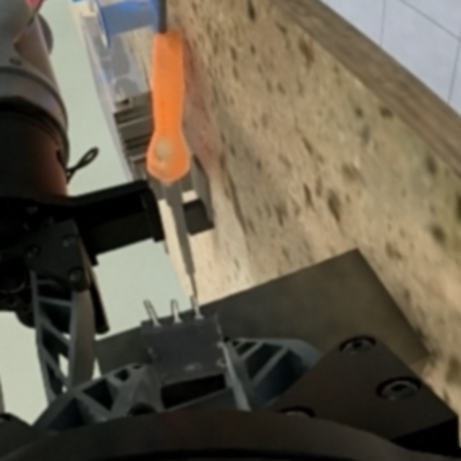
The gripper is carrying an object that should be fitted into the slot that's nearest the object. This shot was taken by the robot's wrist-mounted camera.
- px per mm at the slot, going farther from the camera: 2.9
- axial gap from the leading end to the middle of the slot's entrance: 0.0092 m
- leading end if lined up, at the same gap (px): (190, 374)
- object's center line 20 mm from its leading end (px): (182, 332)
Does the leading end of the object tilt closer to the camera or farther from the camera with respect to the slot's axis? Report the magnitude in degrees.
5° closer
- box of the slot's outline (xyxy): [156, 365, 232, 410]
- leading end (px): (196, 371)
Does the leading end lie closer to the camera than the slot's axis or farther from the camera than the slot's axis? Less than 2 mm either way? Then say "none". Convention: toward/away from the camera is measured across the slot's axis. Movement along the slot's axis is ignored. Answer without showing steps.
none
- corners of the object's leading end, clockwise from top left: (162, 370), (228, 358), (230, 372), (164, 384)
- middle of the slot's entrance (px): (194, 387)
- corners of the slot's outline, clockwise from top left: (156, 389), (223, 365), (232, 385), (163, 410)
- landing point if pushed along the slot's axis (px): (199, 385)
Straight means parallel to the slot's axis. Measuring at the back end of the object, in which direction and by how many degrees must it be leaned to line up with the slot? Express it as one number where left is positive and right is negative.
-3°
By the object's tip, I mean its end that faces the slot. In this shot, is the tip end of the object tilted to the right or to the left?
It's tilted to the right.
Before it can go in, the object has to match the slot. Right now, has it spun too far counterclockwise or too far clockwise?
clockwise
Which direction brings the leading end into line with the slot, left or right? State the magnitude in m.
0.0018 m left
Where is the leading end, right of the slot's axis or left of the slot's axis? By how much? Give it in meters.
0.0018 m right
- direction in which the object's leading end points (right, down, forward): [0.17, 0.75, 0.64]
